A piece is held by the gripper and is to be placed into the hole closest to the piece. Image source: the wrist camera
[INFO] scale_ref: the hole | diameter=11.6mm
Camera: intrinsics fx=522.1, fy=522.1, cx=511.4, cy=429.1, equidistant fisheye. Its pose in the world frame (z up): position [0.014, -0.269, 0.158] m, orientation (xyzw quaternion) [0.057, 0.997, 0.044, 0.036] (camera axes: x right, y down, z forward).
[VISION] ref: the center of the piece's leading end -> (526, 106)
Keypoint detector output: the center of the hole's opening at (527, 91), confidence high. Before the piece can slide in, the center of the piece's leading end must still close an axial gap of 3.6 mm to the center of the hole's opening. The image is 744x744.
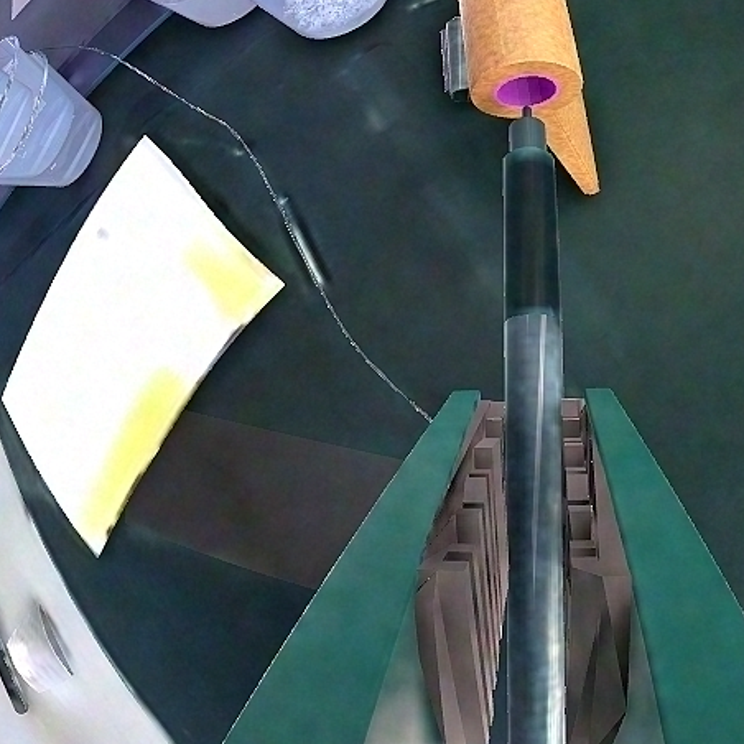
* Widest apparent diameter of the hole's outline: 60 px
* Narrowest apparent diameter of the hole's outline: 29 px
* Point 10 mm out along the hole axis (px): (533, 134)
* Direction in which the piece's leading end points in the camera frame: [-0.01, -0.99, 0.12]
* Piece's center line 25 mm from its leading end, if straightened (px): (543, 223)
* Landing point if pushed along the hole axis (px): (524, 91)
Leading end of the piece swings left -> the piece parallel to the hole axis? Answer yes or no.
Yes
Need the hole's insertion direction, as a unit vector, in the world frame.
[0.00, -1.00, 0.00]
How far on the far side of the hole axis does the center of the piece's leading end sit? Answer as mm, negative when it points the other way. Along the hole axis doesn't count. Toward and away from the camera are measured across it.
0
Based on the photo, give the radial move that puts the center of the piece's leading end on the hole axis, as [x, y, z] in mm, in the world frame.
[-0.5, 0.0, -0.1]
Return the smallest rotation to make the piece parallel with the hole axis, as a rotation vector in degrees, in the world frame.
[-12, 0, 5]
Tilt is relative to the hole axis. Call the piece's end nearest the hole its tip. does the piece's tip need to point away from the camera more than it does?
no
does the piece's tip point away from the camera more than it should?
yes
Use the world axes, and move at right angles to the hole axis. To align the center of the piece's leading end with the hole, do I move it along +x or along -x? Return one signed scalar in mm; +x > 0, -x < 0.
-1
